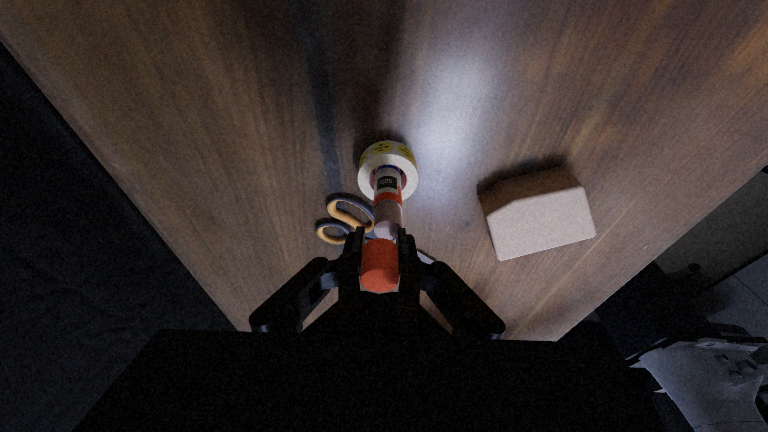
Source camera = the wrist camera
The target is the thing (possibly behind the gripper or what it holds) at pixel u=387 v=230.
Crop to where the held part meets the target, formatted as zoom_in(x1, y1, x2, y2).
zoom_in(320, 180, 450, 310)
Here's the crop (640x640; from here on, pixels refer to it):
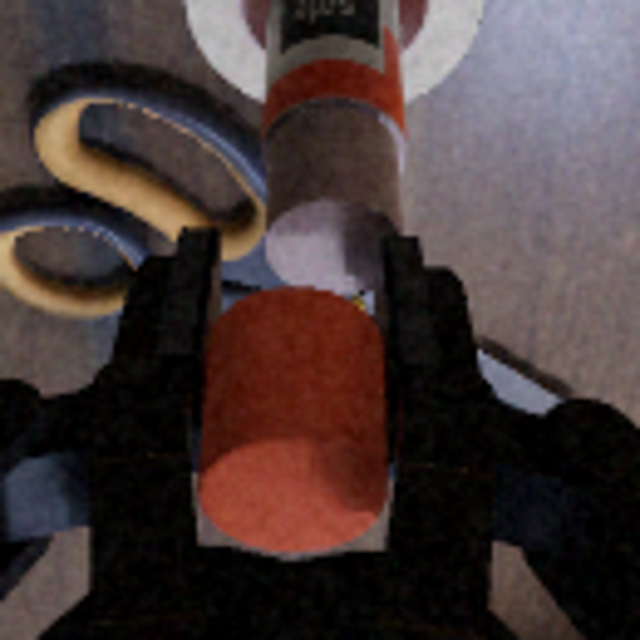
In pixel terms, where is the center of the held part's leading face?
(296, 348)
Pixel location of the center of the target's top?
(333, 249)
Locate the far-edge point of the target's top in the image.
(332, 295)
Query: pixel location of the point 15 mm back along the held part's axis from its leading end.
(294, 422)
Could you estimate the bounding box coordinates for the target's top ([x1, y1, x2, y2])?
[263, 198, 403, 295]
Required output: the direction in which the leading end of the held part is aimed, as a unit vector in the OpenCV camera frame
[0.01, -0.63, 0.78]
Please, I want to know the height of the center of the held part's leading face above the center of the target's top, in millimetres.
24.6
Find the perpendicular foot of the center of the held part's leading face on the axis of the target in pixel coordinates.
(333, 362)
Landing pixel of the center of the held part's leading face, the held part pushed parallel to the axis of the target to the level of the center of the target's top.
(299, 235)
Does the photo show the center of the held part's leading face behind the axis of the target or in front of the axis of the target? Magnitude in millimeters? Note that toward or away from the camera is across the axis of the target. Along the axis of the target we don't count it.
3.3 mm in front
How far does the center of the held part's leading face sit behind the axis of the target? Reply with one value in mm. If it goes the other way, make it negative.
-3.3
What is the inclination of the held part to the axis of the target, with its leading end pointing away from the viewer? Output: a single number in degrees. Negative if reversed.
4
